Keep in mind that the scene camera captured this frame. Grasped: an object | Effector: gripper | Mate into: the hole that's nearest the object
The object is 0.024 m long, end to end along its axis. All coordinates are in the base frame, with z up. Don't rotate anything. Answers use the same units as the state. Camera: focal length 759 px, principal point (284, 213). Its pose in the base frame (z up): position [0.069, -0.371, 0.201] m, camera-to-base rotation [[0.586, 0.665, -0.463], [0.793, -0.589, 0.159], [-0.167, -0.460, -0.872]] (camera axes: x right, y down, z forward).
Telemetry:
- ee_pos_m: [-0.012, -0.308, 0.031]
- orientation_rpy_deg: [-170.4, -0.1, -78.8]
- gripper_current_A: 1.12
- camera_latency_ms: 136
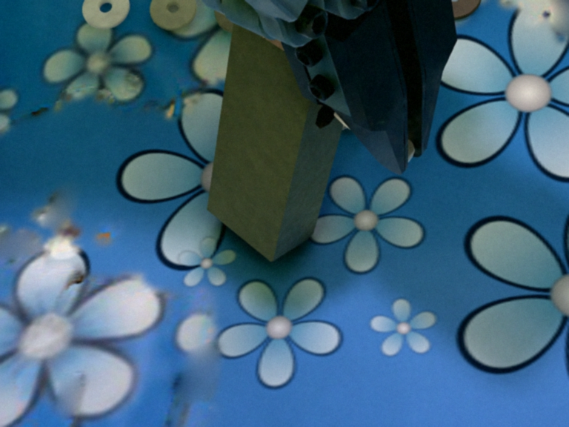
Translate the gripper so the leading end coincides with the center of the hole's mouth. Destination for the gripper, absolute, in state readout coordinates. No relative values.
[-0.012, -0.311, 0.034]
